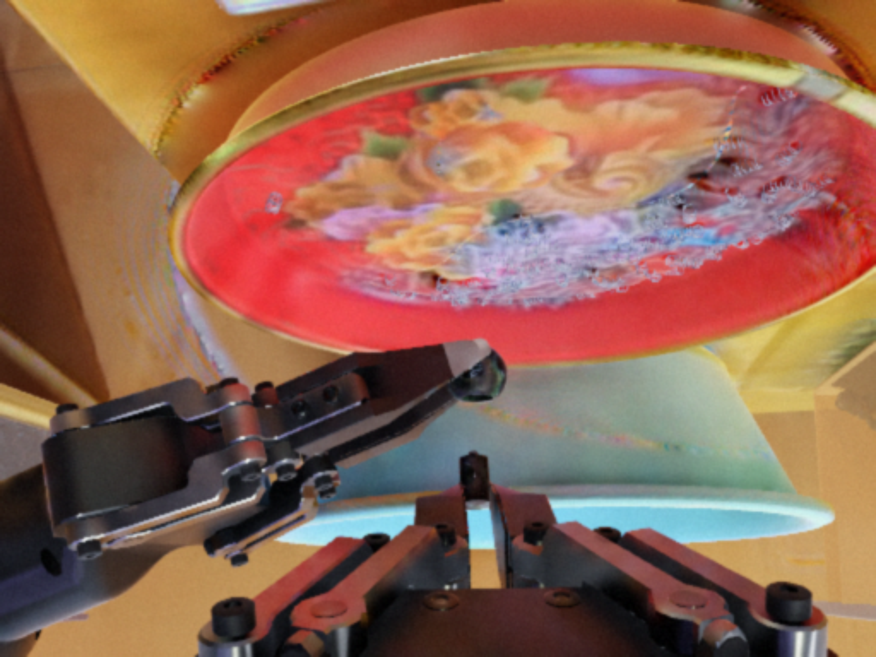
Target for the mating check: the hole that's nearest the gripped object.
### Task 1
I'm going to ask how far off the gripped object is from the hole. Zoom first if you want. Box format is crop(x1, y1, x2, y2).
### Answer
crop(340, 360, 520, 540)
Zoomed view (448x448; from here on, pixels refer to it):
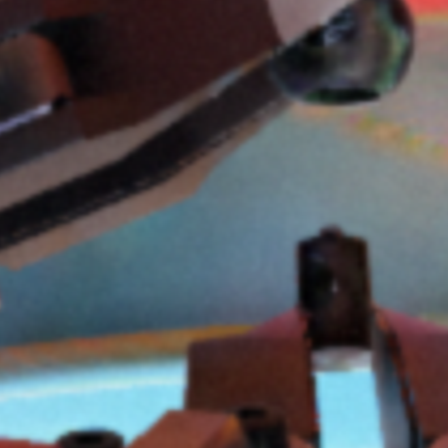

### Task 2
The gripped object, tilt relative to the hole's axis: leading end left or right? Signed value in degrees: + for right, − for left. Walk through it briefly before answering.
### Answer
Leading end at [331, 229]
10 mm back along its center line: [335, 313]
If it were straight, that would be at [334, 317]
The difference has a component of 1.5 px right
At about 8.97 px/mm, that's 1.5 / 8.97 = 0.2 mm
Its rear end leans asin(0.2 / 10) = 1° that way, so its leading end points left
Answer: -1

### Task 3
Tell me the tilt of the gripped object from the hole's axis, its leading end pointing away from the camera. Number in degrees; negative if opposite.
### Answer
+11

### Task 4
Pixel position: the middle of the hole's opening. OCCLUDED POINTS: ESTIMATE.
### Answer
[341, 96]

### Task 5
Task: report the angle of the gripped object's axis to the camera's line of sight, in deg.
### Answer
70°

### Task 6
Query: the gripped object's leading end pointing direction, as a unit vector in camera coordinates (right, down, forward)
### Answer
[-0.03, -0.88, 0.48]

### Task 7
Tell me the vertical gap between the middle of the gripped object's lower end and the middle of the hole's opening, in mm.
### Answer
15.6 mm

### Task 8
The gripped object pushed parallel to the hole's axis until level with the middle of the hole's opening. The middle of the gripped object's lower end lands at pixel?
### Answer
[326, 96]
